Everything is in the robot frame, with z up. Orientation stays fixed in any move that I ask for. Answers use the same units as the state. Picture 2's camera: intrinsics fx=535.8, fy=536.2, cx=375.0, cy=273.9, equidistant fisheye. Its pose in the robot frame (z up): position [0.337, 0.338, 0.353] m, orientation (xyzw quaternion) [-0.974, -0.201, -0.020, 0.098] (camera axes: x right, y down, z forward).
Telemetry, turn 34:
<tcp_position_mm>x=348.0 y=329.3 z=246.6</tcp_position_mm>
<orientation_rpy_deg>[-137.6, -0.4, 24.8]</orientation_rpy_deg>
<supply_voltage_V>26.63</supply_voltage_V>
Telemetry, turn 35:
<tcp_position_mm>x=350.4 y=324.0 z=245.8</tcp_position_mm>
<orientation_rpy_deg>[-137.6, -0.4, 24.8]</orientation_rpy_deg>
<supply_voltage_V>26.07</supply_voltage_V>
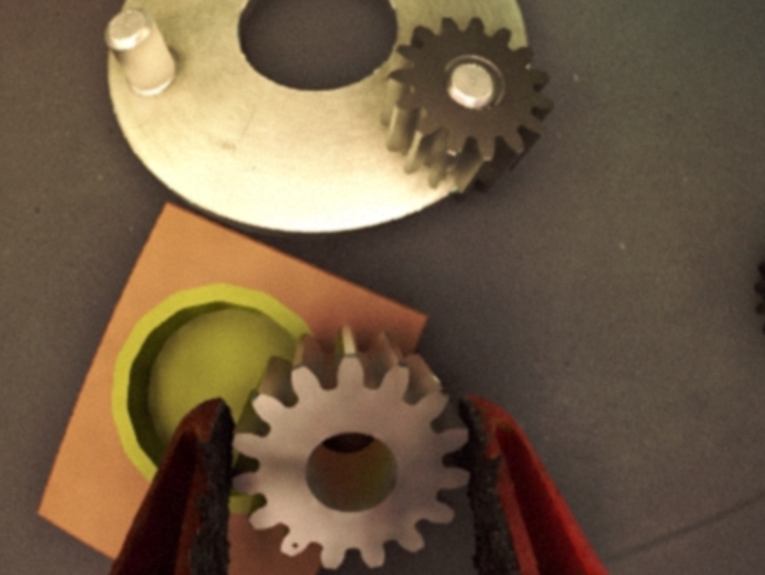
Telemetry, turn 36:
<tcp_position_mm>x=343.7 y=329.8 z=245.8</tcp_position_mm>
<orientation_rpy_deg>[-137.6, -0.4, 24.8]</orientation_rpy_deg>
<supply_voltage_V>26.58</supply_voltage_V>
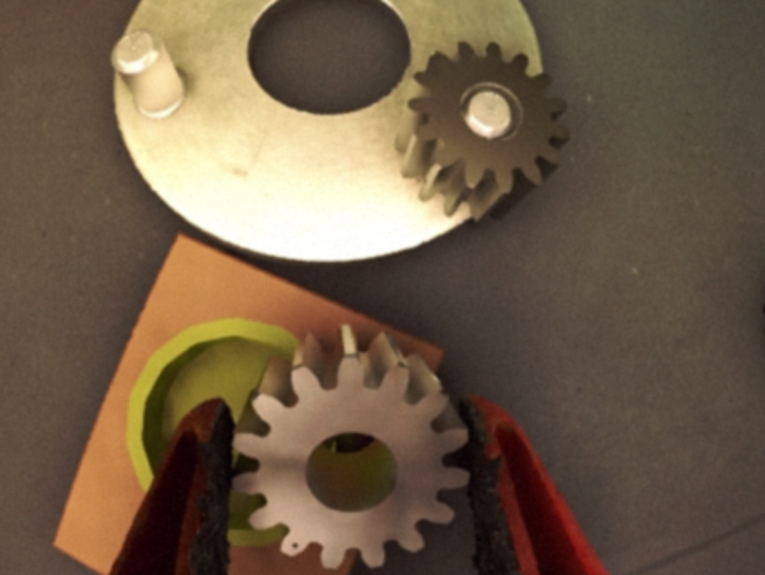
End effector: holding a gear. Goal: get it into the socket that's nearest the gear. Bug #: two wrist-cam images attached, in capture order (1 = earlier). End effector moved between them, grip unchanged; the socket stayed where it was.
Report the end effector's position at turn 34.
x=348.0 y=329.3 z=246.6
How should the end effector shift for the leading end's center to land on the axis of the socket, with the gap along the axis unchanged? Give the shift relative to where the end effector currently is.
x=-21.5 y=-13.9 z=0.0
